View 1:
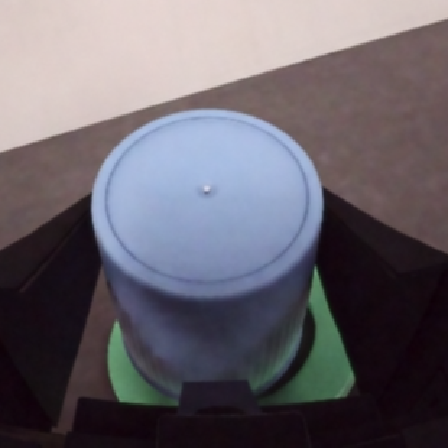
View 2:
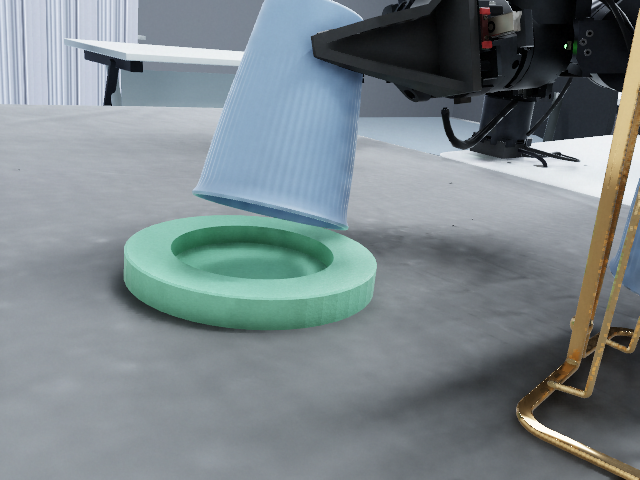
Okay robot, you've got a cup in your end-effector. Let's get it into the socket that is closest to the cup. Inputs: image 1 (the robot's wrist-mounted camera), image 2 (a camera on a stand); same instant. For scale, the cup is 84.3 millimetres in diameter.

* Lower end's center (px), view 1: (211, 320)
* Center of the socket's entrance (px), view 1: (229, 330)
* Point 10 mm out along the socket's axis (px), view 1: (225, 320)
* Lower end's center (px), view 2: (270, 213)
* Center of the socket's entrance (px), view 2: (253, 249)
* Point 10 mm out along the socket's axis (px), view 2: (254, 231)
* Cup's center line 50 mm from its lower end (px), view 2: (290, 121)
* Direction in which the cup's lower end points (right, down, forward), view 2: [-0.22, 0.98, -0.03]
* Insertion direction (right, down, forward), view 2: [-0.10, 0.95, 0.30]
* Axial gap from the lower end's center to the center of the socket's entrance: 2.1 cm
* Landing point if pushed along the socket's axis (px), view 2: (267, 251)
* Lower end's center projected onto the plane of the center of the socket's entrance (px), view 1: (221, 341)

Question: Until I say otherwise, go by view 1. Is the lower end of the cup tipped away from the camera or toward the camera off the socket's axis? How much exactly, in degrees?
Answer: Away, 19.1 deg

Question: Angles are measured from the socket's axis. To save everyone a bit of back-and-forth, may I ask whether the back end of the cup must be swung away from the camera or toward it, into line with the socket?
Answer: Away

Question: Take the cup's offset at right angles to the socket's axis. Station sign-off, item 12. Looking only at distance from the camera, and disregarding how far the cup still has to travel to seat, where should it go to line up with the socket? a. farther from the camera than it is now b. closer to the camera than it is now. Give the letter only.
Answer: a

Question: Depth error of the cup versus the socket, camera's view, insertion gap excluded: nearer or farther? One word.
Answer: nearer

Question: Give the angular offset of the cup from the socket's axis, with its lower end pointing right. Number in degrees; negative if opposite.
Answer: -6.9

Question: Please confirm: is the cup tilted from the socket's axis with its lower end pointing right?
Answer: No

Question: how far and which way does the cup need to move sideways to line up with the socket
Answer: 6 mm right

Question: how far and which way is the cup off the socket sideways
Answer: 6 mm left

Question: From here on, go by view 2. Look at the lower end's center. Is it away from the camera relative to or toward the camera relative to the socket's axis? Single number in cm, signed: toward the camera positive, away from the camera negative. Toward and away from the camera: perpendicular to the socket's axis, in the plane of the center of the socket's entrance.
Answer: +0.1

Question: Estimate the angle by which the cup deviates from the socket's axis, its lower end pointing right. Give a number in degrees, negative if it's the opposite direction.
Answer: -8.2

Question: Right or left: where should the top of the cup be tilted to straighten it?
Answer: left

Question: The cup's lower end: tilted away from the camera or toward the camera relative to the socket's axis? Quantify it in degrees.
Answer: Toward, 18.6 deg

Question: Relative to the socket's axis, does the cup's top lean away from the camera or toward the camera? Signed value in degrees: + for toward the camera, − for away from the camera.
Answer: -18.6
